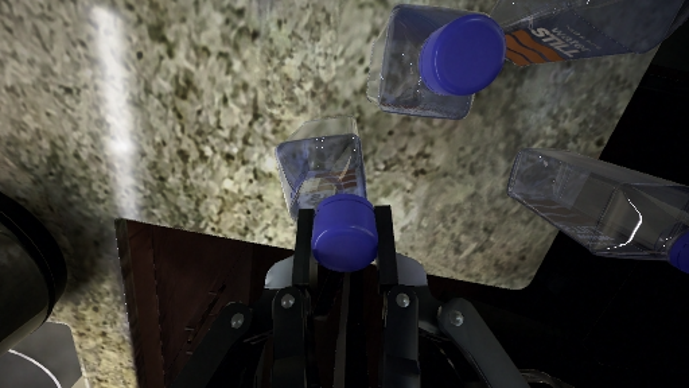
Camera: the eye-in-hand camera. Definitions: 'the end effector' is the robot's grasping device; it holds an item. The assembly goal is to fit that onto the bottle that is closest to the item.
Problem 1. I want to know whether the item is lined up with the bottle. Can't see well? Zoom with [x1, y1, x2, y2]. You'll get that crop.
[260, 110, 450, 300]
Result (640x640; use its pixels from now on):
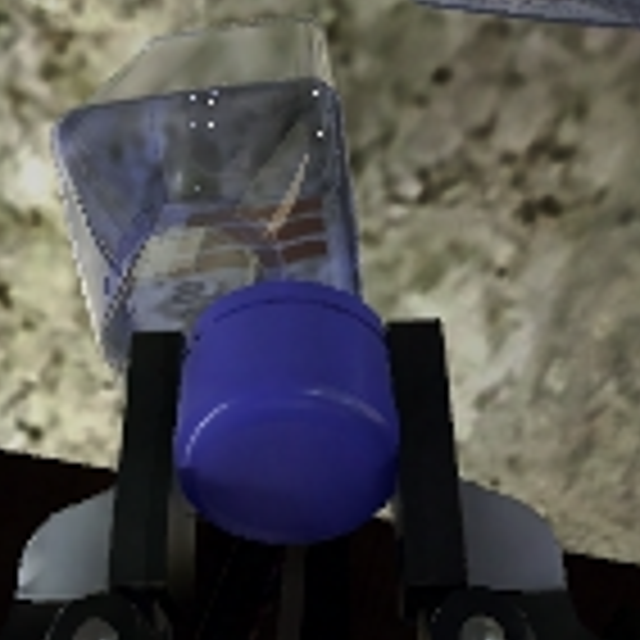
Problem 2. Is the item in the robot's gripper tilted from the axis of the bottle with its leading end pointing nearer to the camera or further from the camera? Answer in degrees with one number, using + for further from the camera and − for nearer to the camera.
-15
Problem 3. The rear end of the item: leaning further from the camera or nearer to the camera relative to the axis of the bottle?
Further
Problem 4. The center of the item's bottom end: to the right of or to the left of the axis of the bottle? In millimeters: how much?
16.4 mm right
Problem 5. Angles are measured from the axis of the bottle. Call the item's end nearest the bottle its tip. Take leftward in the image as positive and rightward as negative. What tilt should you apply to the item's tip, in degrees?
-3°
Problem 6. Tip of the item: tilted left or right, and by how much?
Left by 3°
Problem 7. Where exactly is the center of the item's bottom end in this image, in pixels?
(289, 363)
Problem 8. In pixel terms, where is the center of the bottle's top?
(182, 345)
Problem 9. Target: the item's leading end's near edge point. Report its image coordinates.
(307, 280)
